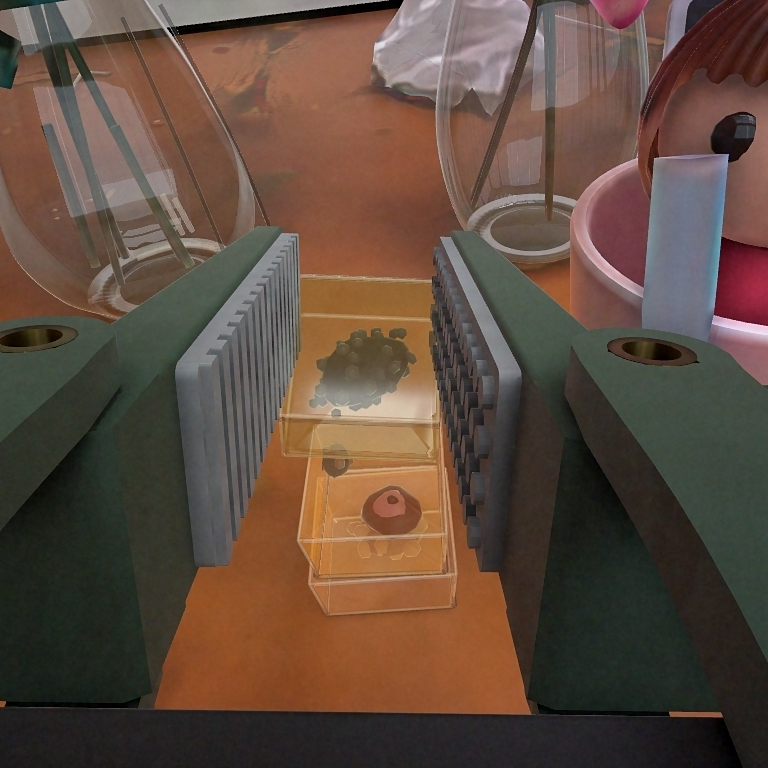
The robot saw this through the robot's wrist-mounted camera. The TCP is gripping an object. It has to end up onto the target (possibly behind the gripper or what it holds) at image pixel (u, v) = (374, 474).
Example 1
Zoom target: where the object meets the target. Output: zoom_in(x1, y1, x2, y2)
zoom_in(250, 230, 610, 590)
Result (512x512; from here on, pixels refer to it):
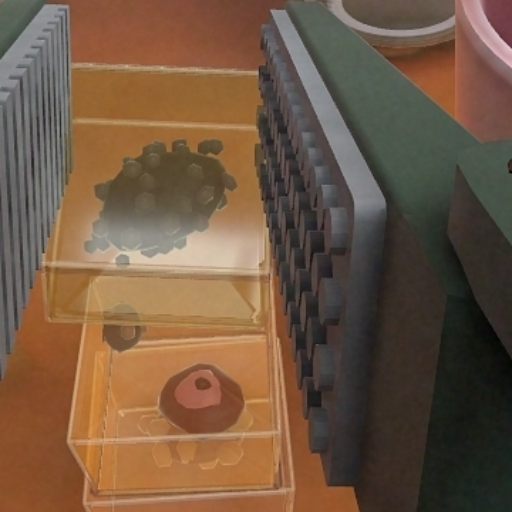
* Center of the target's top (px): [176, 347]
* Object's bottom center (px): [162, 220]
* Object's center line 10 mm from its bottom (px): [161, 184]
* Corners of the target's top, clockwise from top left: [88, 275], [273, 264], [283, 435], [63, 444]
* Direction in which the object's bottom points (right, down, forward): [-0.02, 0.46, 0.89]
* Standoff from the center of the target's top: 19 mm
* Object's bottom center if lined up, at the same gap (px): [159, 254]
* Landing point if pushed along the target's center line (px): [178, 313]

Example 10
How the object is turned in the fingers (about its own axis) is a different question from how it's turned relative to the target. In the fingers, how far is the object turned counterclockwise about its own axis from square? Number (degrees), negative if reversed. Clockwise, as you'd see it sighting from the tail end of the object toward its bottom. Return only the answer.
-1

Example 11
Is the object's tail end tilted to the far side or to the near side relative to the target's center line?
Near side

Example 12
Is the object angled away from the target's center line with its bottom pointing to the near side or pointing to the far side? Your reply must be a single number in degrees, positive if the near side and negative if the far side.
-21

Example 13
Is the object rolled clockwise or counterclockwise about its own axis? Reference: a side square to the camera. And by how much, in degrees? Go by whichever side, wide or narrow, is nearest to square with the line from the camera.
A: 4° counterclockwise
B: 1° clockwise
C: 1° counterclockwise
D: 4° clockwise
D

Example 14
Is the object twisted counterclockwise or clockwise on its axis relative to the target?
Clockwise

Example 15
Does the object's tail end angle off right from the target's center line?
Yes

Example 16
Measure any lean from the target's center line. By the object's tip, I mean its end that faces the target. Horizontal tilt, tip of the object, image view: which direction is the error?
Left

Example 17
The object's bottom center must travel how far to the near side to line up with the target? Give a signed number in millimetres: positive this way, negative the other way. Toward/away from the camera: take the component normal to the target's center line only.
7

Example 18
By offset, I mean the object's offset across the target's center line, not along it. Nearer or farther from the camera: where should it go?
nearer
